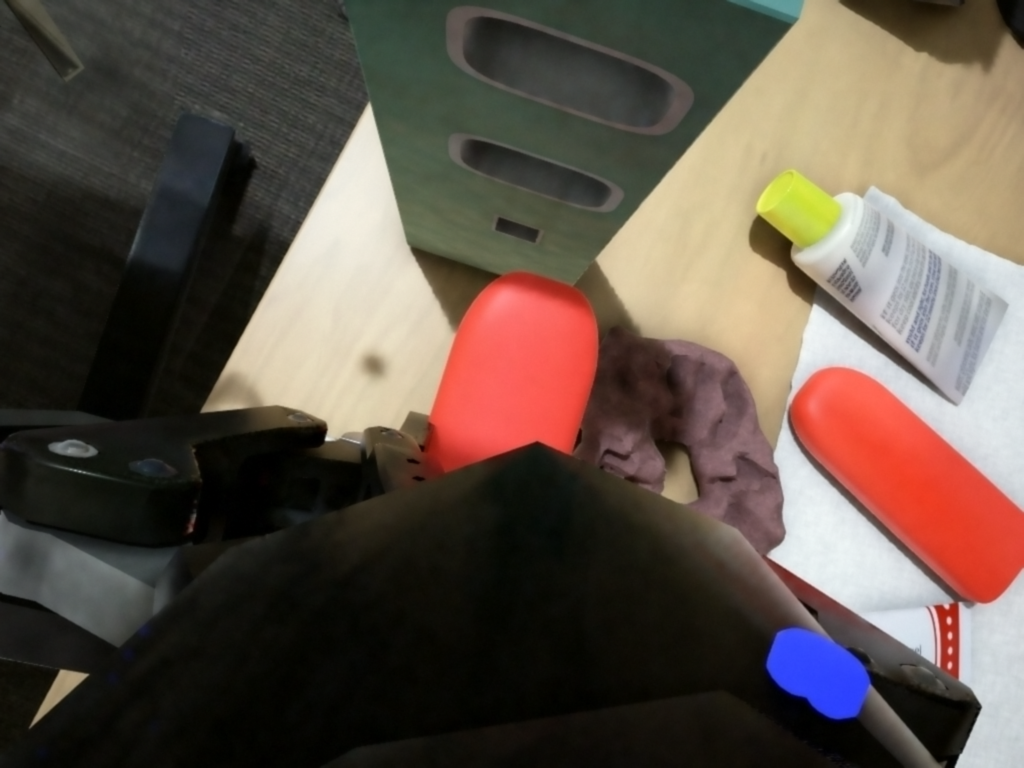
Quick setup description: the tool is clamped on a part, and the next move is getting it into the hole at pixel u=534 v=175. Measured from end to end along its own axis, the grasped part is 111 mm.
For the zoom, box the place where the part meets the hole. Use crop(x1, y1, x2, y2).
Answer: crop(350, 10, 810, 470)
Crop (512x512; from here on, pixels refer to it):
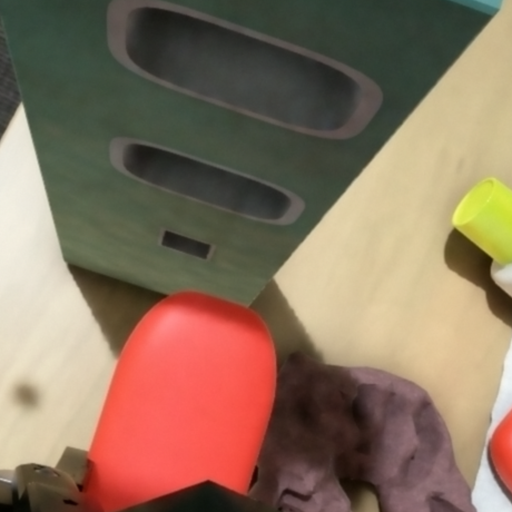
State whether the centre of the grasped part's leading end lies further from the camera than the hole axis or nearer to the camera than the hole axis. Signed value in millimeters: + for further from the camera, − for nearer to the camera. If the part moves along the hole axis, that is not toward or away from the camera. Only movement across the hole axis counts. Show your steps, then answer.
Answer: Leading end at (221, 299), hole at (205, 183)
Gap along the axis ≈ 20.2 mm
Pushed straight in, it lands at (244, 220)
Its miss has a component of 23.0 px further from the camera
Scale that way ≈ 1.7 px/mm
Offset = 23.0 / 1.7 = 13.5 mm
Answer: 13.5
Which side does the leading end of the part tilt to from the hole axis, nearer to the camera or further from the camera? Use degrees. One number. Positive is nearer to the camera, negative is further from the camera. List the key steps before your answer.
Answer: If it were straight, the part would be seen about 75° from end-on
It's seen about 88° from end-on
Its tail end leans 88 - 75 = 13° further from the camera, so its leading end points nearer to the camera
Answer: 13
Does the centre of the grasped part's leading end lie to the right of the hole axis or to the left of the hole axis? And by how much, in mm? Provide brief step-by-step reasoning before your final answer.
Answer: Leading end at (221, 299), hole at (205, 183)
Gap along the axis ≈ 20.2 mm
Pushed straight in, it lands at (244, 220)
Its miss has a component of 48.1 px to the right
Scale that way ≈ 4.33 px/mm
Offset = 48.1 / 4.33 = 11.1 mm
Answer: right, 11.1 mm
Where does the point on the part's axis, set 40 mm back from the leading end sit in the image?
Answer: (172, 456)
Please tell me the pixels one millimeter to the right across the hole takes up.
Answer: 4.5
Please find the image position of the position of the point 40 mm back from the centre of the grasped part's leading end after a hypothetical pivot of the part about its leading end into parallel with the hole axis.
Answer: (172, 460)
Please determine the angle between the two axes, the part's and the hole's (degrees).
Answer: 13 degrees
